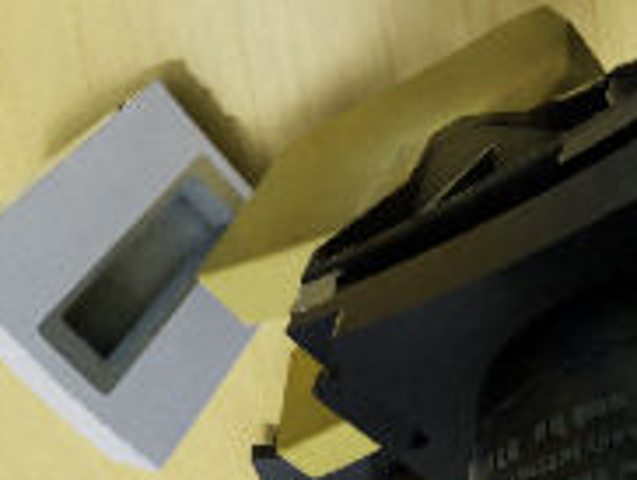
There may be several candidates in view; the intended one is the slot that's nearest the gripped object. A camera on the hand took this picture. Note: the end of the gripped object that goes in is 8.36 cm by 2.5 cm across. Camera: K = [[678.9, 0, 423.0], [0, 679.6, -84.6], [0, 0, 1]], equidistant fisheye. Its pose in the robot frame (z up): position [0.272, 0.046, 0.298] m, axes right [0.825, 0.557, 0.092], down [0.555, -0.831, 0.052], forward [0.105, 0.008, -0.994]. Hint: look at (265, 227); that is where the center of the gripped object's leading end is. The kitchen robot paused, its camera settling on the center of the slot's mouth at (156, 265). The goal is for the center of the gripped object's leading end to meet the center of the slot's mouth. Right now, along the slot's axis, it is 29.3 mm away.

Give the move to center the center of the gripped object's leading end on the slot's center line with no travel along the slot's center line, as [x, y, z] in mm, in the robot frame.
[-19.2, -9.8, 26.2]
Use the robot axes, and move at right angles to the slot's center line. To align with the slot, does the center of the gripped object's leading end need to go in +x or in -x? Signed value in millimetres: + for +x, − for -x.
-19
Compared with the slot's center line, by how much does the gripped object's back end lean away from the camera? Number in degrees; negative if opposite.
5
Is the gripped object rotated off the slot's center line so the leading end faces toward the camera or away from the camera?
toward
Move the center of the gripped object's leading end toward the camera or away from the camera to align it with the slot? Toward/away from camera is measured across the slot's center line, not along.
toward
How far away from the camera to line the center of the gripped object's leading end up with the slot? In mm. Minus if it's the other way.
-34
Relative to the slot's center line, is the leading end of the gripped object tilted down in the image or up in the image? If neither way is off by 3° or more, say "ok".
ok
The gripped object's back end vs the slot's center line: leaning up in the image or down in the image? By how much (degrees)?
1° up
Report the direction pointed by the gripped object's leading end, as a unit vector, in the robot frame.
[-0.29, -0.85, -0.43]
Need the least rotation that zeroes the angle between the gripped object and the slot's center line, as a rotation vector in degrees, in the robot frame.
[4, -2, 1]
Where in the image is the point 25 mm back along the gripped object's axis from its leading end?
(310, 209)
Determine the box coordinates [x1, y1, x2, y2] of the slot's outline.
[59, 171, 238, 371]
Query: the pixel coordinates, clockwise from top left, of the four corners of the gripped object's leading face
(286, 143), (324, 186), (243, 323), (192, 275)
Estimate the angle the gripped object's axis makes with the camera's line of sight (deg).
42
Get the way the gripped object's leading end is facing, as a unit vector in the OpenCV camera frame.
[-0.76, 0.52, 0.39]
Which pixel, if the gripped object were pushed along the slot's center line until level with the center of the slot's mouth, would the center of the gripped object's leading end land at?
(224, 241)
